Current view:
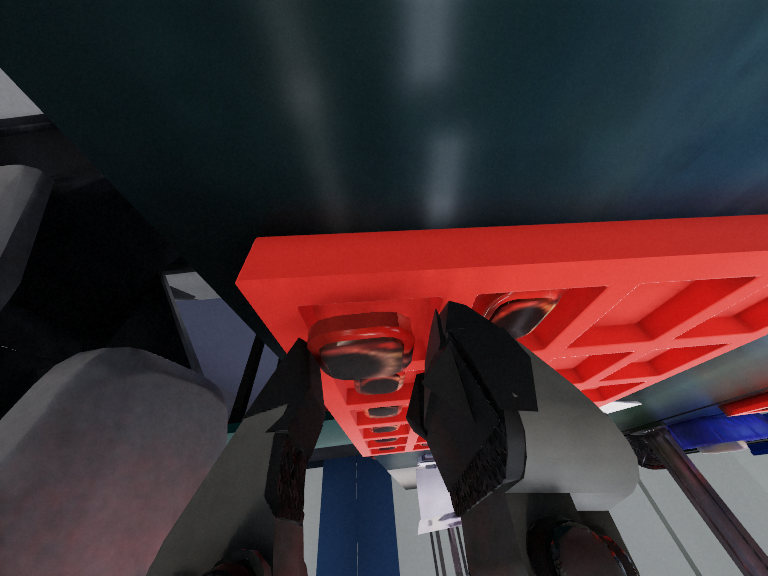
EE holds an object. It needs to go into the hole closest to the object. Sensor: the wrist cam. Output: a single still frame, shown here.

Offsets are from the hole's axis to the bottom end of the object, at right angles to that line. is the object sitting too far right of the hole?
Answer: no
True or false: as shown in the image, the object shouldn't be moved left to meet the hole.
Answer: True
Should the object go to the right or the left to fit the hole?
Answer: It should go to the right.
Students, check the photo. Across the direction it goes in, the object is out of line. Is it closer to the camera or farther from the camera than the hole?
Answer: Closer
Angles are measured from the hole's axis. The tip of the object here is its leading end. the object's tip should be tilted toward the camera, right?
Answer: no
